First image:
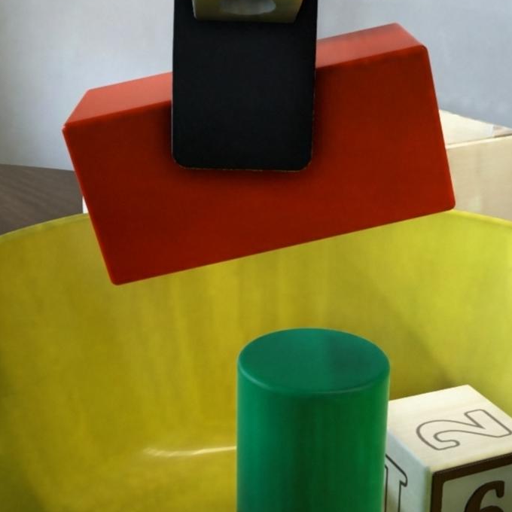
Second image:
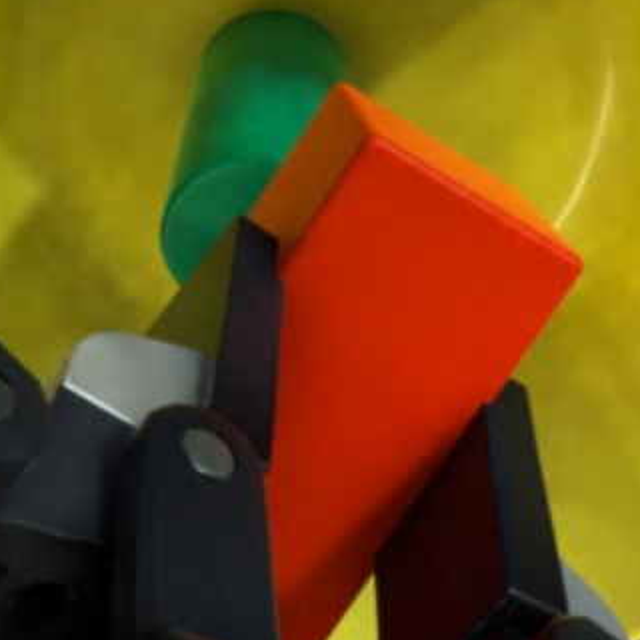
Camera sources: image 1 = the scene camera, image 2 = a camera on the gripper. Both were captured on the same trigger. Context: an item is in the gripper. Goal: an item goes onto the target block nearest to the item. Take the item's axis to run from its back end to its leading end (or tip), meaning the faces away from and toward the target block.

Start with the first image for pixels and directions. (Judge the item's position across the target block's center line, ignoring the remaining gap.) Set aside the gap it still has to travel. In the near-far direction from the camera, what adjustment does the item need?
Move it nearer the camera.

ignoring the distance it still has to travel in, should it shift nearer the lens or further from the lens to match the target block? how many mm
nearer the lens, 4.3 mm

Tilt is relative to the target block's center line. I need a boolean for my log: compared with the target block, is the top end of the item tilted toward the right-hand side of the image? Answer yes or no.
no

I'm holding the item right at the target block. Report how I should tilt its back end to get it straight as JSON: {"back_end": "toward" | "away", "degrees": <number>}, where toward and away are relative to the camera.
{"back_end": "away", "degrees": 2}

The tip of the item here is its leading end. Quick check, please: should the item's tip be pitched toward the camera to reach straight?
Yes

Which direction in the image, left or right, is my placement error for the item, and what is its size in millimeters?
Left, 6.7 mm

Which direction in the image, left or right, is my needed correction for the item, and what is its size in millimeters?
Right, 6.7 mm
